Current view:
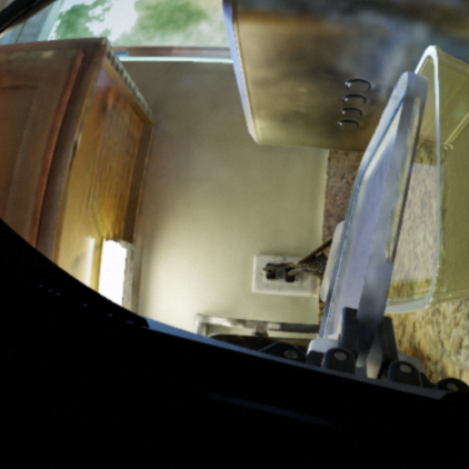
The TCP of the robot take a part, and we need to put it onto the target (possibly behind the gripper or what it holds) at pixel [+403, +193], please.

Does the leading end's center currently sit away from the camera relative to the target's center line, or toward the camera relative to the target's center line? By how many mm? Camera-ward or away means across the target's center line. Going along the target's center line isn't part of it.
Hard to tell from this view: probably between 21 mm toward and 6 mm toward. A closer look or another angle would help.
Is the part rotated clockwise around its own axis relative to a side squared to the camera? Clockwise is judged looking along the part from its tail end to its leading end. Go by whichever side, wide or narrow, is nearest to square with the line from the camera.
no
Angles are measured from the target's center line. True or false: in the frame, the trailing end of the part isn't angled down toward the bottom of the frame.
True
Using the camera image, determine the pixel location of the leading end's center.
[370, 234]
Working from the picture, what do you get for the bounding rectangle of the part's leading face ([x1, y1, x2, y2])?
[327, 56, 434, 370]
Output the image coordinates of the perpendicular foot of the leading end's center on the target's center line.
[372, 190]
